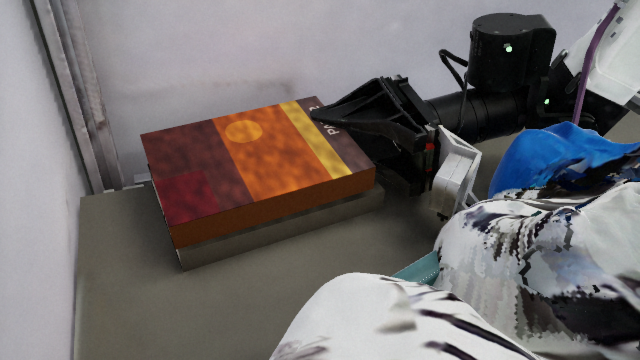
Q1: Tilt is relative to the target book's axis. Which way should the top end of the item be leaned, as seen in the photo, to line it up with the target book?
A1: Right
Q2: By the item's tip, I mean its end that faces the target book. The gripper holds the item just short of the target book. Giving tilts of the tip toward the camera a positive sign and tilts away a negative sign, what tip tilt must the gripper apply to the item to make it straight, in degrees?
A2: +2°
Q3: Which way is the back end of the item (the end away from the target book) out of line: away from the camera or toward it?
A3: Toward it
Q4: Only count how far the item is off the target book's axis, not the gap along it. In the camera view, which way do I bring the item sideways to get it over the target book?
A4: To the right
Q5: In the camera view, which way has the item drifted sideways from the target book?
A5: To the left
